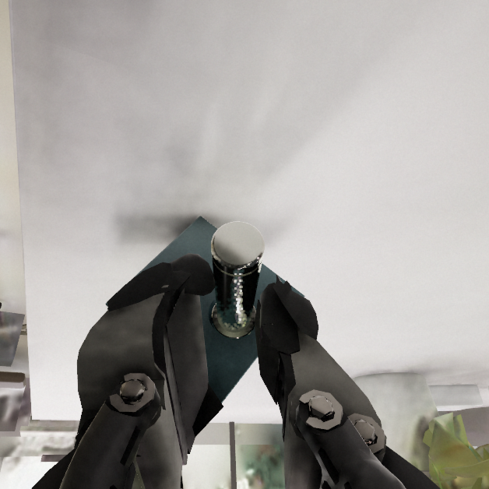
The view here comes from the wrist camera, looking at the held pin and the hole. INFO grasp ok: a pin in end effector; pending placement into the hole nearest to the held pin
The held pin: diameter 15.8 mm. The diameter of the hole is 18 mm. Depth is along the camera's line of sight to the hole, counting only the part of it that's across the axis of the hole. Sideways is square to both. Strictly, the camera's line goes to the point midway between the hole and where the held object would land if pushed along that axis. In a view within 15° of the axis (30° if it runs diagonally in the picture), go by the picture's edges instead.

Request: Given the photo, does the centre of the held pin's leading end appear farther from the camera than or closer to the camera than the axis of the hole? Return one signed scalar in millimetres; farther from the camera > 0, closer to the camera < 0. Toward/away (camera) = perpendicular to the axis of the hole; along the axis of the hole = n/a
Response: -6.7
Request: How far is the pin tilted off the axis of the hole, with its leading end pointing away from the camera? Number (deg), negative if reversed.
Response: 3
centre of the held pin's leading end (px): [234, 317]
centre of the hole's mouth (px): [230, 314]
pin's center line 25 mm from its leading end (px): [235, 294]
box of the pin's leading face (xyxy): [211, 296, 256, 340]
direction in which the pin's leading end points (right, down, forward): [0.03, 0.47, 0.88]
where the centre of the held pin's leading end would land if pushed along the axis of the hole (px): [229, 331]
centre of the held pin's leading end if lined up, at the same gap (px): [235, 299]
